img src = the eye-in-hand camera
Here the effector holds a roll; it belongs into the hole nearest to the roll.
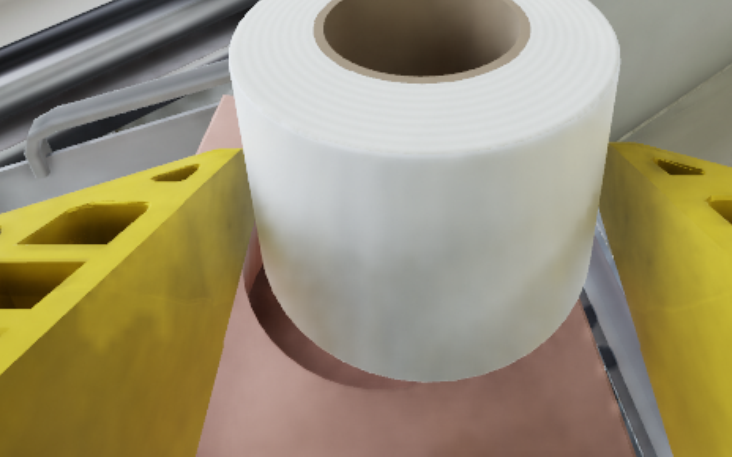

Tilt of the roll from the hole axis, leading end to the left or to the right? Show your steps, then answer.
Leading end at (423, 202)
30 mm back along its center line: (421, 78)
If it were straight, that would be at (442, 79)
The difference has a component of 20.6 px to the left
At about 5.54 px/mm, that's 20.6 / 5.54 = 3.7 mm
Its back end leans asin(3.7 / 30) = 7° that way, so its leading end points to the right
Answer: right
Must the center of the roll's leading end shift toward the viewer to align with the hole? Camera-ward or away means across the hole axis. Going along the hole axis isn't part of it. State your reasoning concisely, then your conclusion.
Leading end at (423, 202), hole at (378, 237)
Gap along the axis ≈ 28.1 mm
Pushed straight in, it lands at (408, 296)
Its miss has a component of 52.7 px toward the viewer
Scale that way ≈ 3.97 px/mm
Offset = 52.7 / 3.97 = 13.3 mm
Answer: no
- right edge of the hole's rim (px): (508, 260)
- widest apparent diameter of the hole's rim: 268 px
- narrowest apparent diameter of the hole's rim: 243 px
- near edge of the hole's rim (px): (352, 387)
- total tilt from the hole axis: 7°
